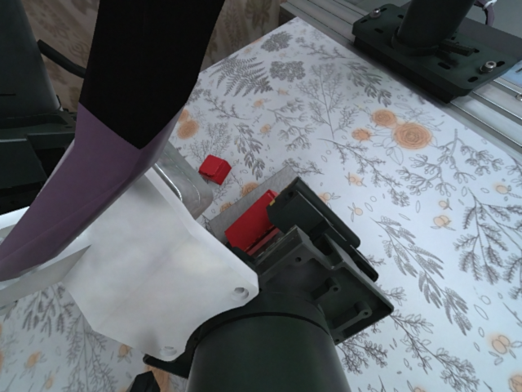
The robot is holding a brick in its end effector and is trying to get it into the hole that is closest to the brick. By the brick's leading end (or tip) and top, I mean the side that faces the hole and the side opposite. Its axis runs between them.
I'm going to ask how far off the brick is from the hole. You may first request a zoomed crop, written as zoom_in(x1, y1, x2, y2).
zoom_in(200, 170, 310, 280)
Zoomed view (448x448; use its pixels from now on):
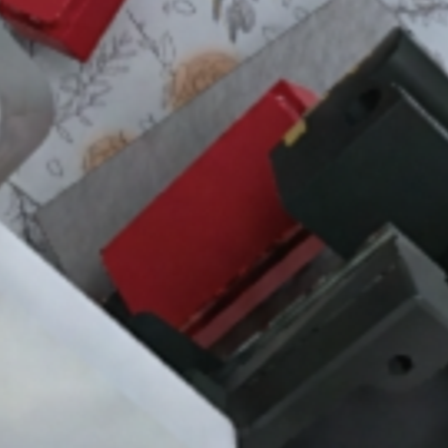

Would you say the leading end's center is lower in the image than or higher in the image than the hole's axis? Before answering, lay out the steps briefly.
Leading end at [258, 220], hole at [268, 224]
Gap along the axis ≈ 12.8 mm
Pushed straight in, it lands at [267, 231]
Its miss has a component of 7.0 px down in the image
Scale that way ≈ 3.69 px/mm
Offset = 7.0 / 3.69 = 1.9 mm
Final answer: lower

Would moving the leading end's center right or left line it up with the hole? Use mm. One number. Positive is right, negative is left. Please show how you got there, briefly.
Leading end at [258, 220], hole at [268, 224]
Gap along the axis ≈ 12.8 mm
Pushed straight in, it lands at [267, 231]
Its miss has a component of 1.0 px left
Scale that way ≈ 3.66 px/mm
Offset = 1.0 / 3.66 = 0.3 mm
Final answer: +0.3

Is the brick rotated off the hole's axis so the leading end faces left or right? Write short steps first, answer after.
Leading end at [258, 220]
20 mm back along its center line: [220, 220]
If it were straight, that would be at [240, 201]
The difference has a component of 21.1 px left
At about 4.3 px/mm, that's 21.1 / 4.3 = 4.9 mm
Its top leans asin(4.9 / 20) = 14° that way, so its leading end points right
Final answer: right

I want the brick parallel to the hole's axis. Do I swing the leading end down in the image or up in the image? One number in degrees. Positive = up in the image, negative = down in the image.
-11

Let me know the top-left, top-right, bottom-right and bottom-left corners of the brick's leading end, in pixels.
[142, 248], [312, 90], [393, 188], [205, 349]

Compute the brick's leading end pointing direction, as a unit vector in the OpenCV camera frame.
[0.44, 0.14, 0.89]

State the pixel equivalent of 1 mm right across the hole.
3.7
